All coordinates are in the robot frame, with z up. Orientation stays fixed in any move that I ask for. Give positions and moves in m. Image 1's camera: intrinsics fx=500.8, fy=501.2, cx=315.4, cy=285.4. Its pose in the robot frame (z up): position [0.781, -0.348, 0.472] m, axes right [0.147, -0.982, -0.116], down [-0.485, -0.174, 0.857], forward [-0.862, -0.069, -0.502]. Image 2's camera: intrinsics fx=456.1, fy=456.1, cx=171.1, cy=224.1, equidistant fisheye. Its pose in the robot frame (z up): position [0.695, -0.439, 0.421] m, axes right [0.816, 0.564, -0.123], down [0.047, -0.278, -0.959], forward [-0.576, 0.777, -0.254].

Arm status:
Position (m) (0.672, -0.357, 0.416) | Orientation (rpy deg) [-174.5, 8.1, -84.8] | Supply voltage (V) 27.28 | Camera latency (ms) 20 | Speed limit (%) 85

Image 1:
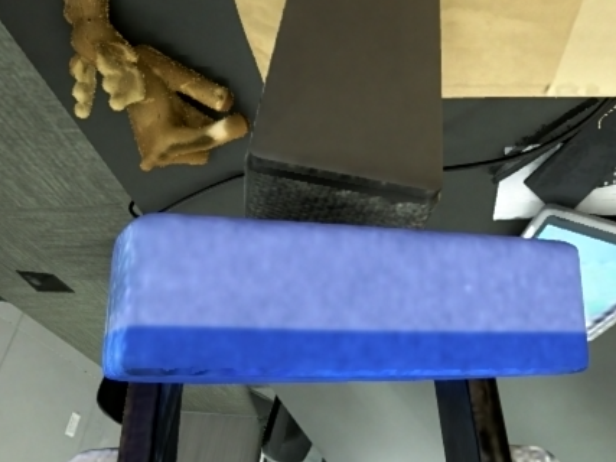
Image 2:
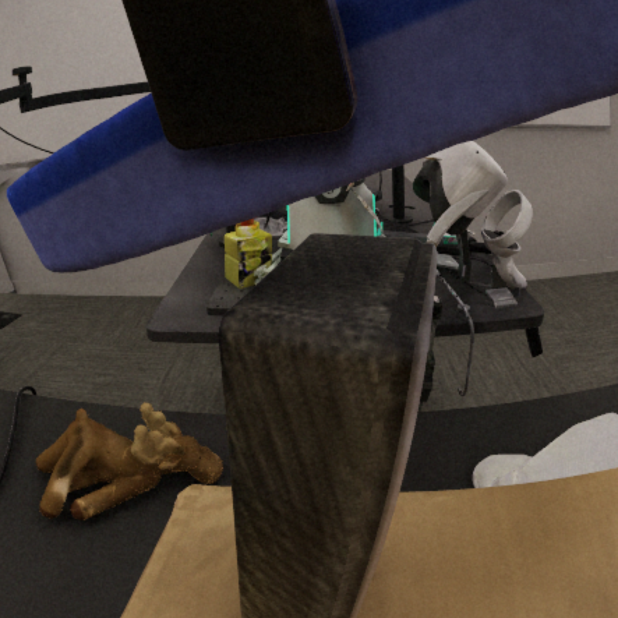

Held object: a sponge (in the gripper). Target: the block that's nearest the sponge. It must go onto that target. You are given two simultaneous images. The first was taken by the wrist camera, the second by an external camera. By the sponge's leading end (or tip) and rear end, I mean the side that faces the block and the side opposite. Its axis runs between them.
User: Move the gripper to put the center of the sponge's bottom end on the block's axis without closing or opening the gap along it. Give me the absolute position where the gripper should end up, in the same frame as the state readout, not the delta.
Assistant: (0.673, -0.359, 0.416)
